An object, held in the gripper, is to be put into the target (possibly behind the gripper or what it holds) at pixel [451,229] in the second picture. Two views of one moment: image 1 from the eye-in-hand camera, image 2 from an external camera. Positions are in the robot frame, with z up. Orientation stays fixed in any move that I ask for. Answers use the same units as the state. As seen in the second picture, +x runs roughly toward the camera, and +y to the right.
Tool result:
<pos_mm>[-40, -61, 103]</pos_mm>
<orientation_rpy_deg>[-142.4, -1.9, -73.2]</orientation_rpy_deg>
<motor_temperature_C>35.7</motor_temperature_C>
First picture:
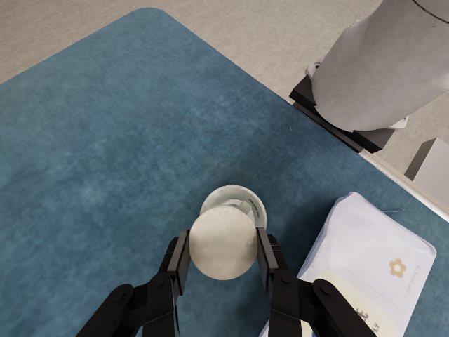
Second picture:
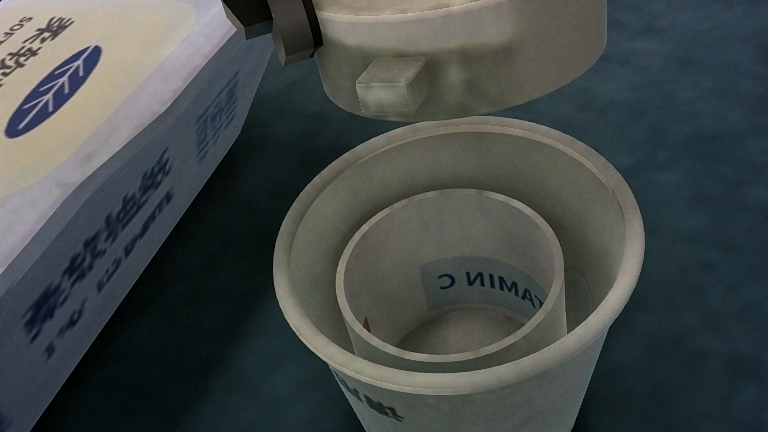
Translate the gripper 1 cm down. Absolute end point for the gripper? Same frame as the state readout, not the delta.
[-40, -61, 93]
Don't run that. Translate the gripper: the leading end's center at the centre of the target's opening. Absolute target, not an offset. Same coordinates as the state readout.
[-23, -68, 74]
